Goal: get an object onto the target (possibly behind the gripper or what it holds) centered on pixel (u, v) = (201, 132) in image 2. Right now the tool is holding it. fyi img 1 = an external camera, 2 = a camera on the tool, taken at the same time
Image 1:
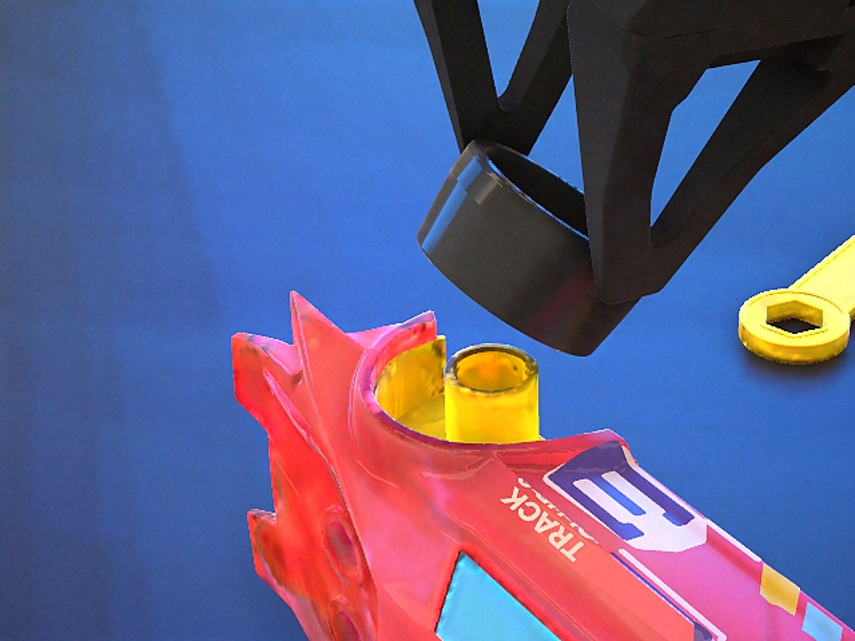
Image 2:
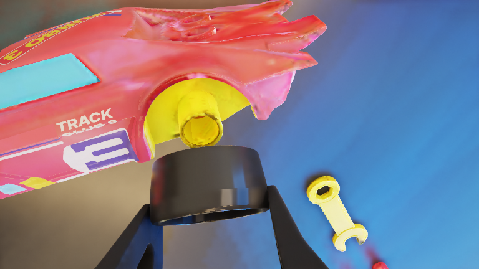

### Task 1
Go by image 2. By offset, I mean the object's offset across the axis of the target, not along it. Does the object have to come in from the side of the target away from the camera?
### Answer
Yes
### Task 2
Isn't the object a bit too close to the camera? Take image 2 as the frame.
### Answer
No
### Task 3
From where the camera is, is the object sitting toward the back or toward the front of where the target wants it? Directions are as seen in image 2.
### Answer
back
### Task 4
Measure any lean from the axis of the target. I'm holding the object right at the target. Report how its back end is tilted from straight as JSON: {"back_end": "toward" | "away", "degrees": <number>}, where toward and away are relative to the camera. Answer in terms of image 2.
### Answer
{"back_end": "away", "degrees": 37}
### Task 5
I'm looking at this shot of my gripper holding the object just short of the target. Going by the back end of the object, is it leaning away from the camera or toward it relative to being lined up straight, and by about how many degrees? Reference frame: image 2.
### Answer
Away from the camera, 37°
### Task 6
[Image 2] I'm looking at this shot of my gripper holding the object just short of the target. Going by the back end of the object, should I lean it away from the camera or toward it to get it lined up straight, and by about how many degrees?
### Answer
Toward the camera, 37°
